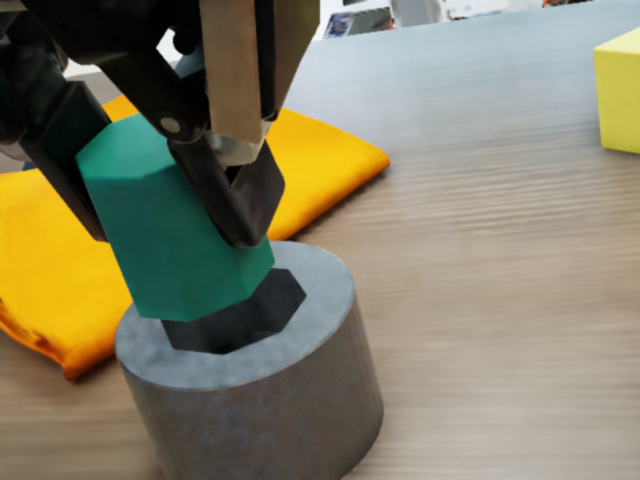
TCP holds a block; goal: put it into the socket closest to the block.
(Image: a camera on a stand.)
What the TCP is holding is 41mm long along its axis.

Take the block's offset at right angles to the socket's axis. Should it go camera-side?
No.
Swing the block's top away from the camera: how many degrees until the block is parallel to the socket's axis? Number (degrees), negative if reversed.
1
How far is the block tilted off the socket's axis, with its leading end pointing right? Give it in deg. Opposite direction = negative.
1
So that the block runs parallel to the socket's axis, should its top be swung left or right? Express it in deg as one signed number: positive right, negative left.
1
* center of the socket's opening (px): (232, 307)
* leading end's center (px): (201, 276)
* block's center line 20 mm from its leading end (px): (178, 211)
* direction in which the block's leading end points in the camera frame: [0.23, 0.82, 0.52]
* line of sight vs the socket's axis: 57°
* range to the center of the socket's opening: 27.5 cm
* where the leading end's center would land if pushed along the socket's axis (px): (216, 319)
